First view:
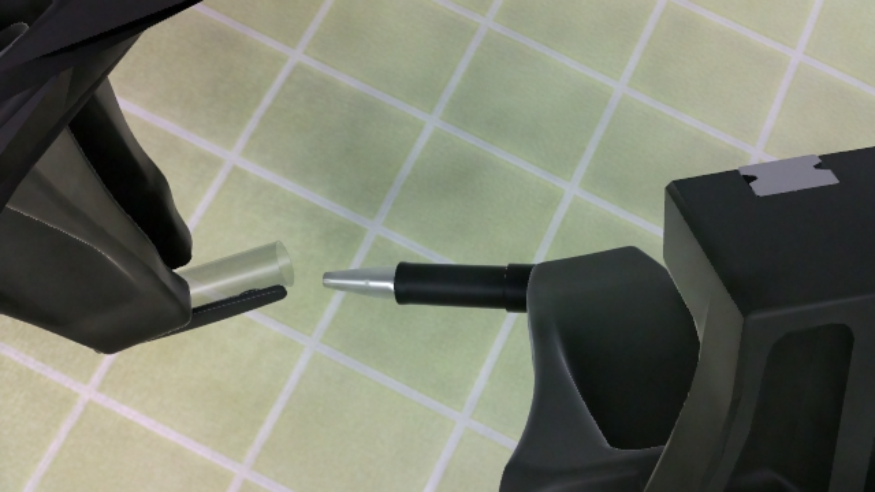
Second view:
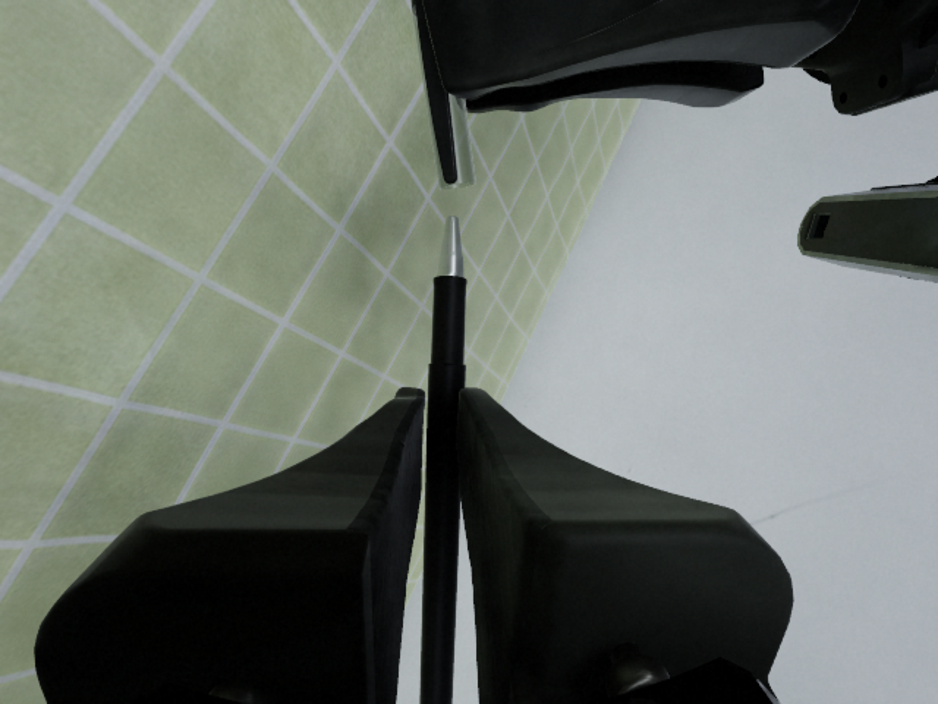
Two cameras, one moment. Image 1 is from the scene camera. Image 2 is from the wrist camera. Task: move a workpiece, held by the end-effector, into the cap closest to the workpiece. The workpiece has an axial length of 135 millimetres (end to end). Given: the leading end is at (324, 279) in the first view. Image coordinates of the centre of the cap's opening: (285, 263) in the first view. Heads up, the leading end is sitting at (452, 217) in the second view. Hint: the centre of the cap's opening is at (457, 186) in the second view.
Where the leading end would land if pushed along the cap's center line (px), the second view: (447, 185)
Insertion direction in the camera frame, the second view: [-0.14, -0.95, -0.27]
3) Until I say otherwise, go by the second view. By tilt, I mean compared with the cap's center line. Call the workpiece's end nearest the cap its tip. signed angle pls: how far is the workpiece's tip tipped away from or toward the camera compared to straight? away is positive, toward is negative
+16.3°
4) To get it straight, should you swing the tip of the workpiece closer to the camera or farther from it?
closer
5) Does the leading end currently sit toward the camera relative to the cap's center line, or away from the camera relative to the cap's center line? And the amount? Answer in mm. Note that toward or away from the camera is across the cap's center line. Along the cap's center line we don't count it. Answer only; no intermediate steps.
5.7 mm toward
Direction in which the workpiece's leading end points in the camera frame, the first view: [-0.97, -0.03, 0.23]
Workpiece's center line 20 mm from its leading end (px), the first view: (422, 284)
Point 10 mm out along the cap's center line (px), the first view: (331, 249)
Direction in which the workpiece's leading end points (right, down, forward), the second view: [0.03, -1.00, 0.01]
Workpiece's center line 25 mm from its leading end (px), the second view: (448, 317)
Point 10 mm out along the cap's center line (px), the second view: (463, 226)
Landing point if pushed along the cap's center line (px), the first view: (288, 290)
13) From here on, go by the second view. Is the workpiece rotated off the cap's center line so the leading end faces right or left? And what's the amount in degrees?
10.2° right
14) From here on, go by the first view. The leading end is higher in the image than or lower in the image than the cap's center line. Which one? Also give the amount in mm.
5.4 mm lower
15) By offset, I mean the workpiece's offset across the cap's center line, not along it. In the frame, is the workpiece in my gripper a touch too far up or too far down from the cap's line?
down
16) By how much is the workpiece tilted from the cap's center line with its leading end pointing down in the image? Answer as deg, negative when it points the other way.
-17.8
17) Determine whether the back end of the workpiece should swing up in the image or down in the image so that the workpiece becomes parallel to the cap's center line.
Up
